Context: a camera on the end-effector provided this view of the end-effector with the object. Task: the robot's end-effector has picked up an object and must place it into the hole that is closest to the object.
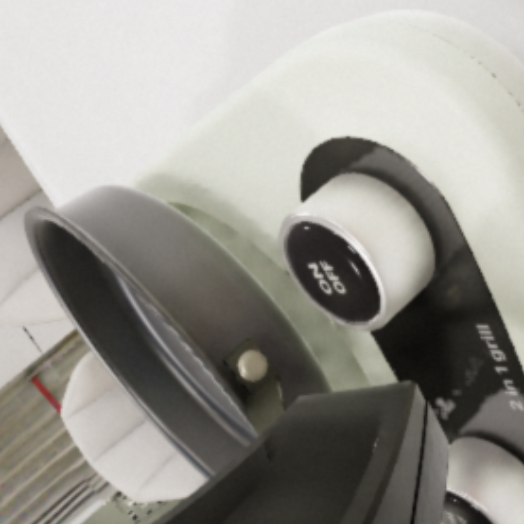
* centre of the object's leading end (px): [215, 337]
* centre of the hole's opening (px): [248, 353]
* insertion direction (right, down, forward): [0.69, -0.60, 0.39]
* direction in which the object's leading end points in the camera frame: [0.69, -0.61, 0.38]
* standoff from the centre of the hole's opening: 0.0146 m
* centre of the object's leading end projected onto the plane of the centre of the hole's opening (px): [241, 315]
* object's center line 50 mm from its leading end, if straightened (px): [119, 419]
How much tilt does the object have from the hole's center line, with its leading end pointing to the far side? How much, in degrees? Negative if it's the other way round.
-0.6
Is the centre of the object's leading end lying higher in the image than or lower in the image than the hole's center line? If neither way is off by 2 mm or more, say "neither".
higher
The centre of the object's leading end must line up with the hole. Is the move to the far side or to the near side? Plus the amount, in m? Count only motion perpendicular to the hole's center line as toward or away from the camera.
Hard to tell from this view: probably between 0.0180 m to the far side and 0.0290 m to the far side. I'd look again from closer, or from another side.
